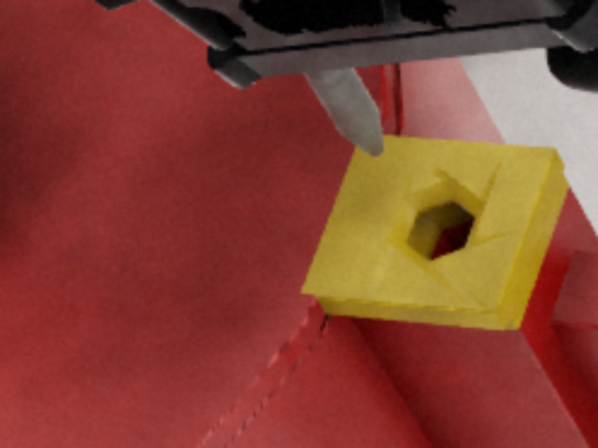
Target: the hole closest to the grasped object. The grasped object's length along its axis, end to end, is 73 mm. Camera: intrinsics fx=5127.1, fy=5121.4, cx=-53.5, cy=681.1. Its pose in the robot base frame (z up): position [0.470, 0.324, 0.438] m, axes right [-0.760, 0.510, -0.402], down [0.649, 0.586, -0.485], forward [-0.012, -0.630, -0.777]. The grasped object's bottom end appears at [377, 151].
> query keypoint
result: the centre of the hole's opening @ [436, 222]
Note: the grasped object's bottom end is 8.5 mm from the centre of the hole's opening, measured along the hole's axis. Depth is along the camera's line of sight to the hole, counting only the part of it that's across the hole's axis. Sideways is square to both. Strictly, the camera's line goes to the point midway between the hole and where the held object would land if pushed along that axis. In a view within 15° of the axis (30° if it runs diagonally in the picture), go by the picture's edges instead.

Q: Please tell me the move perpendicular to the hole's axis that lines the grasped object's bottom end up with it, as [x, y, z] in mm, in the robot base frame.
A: [-0.5, 3.7, 0.0]

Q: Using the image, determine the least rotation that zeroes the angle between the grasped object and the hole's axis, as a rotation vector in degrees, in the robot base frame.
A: [0, 0, 0]

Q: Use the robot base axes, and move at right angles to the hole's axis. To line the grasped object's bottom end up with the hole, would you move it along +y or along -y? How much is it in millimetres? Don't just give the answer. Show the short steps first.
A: Move right ≈ 1.3 mm, along [-0.98, 0.22, 0.00]
Move farther from the camera ≈ -3.5 mm, along [-0.22, -0.98, 0.00]
y: 1.3 × 0.22 + -3.5 × -0.98 = 3.7 mm
=> 3.7 mm +y

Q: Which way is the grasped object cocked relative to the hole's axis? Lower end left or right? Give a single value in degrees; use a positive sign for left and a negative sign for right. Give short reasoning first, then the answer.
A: Lower end at [377, 151]
10 mm back along its center line: [338, 87]
If it were straight, that would be at [338, 87]
The difference has a component of 0.4 px left
At about 11.48 px/mm, that's 0.4 / 11.48 = 0.0 mm
Its upper end leans asin(0.0 / 10) = 0° that way
=> 0

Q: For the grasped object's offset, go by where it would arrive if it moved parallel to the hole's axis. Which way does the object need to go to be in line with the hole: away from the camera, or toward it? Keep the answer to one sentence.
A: It needs to go toward the camera.

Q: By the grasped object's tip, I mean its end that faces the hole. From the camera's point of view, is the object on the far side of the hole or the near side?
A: The far side
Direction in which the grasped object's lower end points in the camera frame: [0.40, 0.48, 0.78]
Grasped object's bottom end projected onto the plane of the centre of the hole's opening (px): [409, 204]
